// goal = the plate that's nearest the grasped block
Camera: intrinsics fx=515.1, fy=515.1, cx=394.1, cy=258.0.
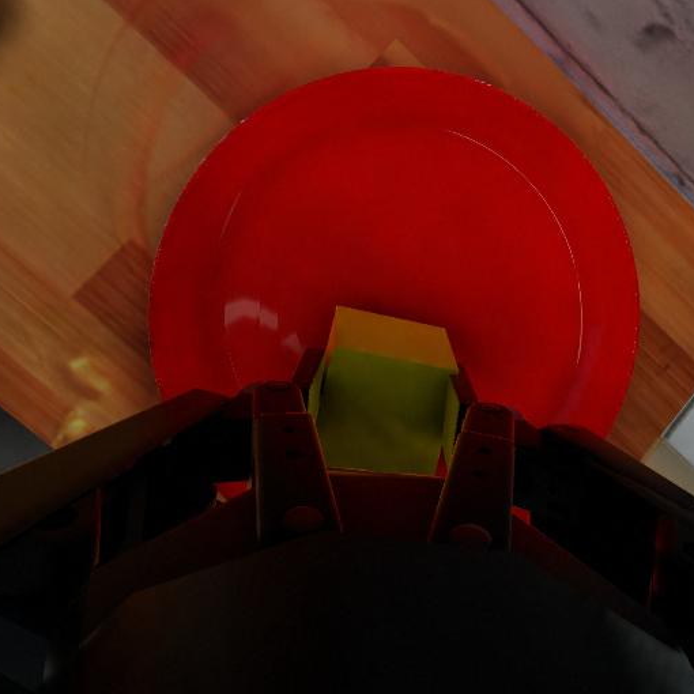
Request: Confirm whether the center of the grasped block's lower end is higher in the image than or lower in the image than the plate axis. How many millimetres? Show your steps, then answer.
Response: Leading end at (379, 370), plate at (411, 312)
Gap along the axis ≈ 2.9 mm
Pushed straight in, it lands at (378, 369)
Its miss has a component of 56.4 px toward the bottom of the picture
Scale that way ≈ 2.75 px/mm
Offset = 56.4 / 2.75 = 20.5 mm
=> 20.5 mm lower
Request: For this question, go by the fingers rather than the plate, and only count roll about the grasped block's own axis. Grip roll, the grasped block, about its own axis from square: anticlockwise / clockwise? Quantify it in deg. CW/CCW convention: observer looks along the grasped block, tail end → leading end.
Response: 8 degrees clockwise
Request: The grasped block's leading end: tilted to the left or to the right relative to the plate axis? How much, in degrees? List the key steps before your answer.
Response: Leading end at (379, 370)
20 mm back along its center line: (387, 386)
If it were straight, that would be at (386, 383)
The difference has a component of 0.7 px to the right
At about 3.11 px/mm, that's 0.7 / 3.11 = 0.2 mm
Its tail end leans asin(0.2 / 20) = 1° that way, so its leading end points to the left
=> 1 degree left
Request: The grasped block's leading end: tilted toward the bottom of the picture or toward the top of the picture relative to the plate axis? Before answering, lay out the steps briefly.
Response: Leading end at (379, 370)
20 mm back along its center line: (387, 386)
If it were straight, that would be at (386, 383)
The difference has a component of 2.9 px toward the bottom of the picture
At about 3.15 px/mm, that's 2.9 / 3.15 = 0.9 mm
Its tail end leans asin(0.9 / 20) = 3° that way, so its leading end points toward the top of the picture
=> up
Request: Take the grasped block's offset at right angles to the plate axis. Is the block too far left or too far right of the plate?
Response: left
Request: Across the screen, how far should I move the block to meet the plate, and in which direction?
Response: 12.2 mm to the right
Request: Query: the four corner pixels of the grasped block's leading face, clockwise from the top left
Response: (336, 304), (445, 328), (420, 434), (310, 415)
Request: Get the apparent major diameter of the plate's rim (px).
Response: 488
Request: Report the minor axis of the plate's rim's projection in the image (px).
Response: 477
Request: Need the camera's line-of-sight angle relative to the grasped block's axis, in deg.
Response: 16
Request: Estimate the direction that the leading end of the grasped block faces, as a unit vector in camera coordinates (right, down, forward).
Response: [-0.15, -0.03, 0.99]
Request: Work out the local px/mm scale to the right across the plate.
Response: 2.7
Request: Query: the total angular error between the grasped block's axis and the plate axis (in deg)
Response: 3
